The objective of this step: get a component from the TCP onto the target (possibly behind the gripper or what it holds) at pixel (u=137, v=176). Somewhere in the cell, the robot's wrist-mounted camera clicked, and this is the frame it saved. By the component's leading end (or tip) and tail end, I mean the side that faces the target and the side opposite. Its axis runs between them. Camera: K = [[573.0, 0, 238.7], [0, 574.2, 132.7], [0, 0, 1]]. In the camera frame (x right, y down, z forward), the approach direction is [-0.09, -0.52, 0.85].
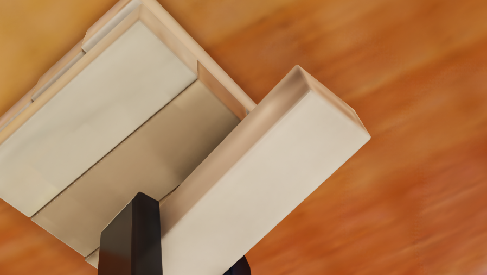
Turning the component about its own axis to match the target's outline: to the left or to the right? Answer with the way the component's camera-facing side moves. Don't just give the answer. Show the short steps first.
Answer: Across its leading end, its midline runs from [158, 254] to [326, 87]
Matched to the target, that would run from [146, 246] to [338, 98]
So it's rolled about 8° to the left
So: right
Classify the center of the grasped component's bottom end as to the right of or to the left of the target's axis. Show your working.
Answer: Leading end at [236, 176], target at [137, 176]
Gap along the axis ≈ 13.8 mm
Pushed straight on, it lands at [232, 151]
Its miss has a component of 96.3 px to the right
Scale that way ≈ 3.16 px/mm
Offset = 96.3 / 3.16 = 30.5 mm
So: right
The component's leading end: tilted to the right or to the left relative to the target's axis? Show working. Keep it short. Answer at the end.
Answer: Leading end at [236, 176]
10 mm back along its center line: [241, 198]
If it were straight, that would be at [239, 197]
The difference has a component of 2.1 px to the right
At about 3.54 px/mm, that's 2.1 / 3.54 = 0.6 mm
Its tail end leans asin(0.6 / 10) = 3° that way, so its leading end points to the left
So: left
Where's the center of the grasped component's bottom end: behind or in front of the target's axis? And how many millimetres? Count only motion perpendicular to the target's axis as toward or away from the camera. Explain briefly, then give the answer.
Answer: Leading end at [236, 176], target at [137, 176]
Gap along the axis ≈ 13.8 mm
Pushed straight on, it lands at [232, 151]
Its miss has a component of 23.2 px toward the viewer
Scale that way ≈ 2.61 px/mm
Offset = 23.2 / 2.61 = 8.9 mm
So: in front, 8.9 mm
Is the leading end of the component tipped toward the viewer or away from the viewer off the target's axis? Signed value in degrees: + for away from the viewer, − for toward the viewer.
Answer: -2
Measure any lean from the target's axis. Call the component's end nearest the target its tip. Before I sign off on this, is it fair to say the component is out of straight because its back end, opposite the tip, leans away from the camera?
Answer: Yes
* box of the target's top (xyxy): [27, 77, 252, 259]
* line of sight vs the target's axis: 36°
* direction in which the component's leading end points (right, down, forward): [-0.15, -0.54, 0.83]
